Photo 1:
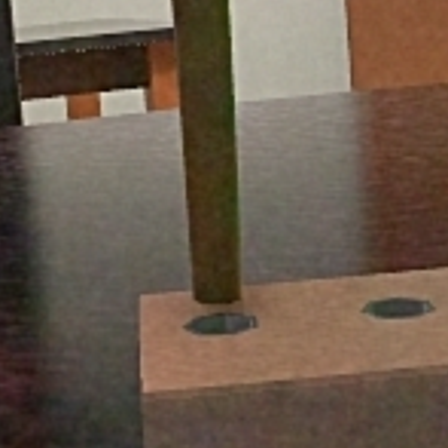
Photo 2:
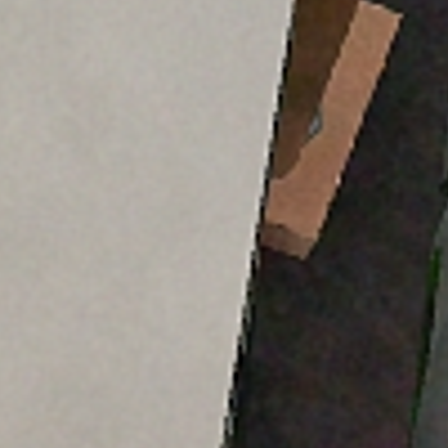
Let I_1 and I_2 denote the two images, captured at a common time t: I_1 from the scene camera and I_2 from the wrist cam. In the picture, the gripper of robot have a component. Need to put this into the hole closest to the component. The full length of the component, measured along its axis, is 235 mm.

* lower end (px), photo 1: (218, 297)
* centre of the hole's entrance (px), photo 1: (221, 324)
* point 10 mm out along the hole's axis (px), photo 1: (213, 209)
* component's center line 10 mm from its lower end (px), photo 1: (212, 187)
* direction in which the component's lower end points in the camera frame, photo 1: [0.08, 0.97, 0.21]
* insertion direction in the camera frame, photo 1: [0.09, 0.97, 0.21]
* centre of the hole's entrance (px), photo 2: (293, 117)
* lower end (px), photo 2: (275, 158)
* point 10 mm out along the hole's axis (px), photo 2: (298, 104)
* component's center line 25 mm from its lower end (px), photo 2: (283, 127)
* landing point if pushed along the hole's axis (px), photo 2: (275, 159)
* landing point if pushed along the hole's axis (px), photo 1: (219, 307)
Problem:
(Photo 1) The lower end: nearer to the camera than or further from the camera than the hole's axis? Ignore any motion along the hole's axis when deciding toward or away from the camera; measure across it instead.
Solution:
further
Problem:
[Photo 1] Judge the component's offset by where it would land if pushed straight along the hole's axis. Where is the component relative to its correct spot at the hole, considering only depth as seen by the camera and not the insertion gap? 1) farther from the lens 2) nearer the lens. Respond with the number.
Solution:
1
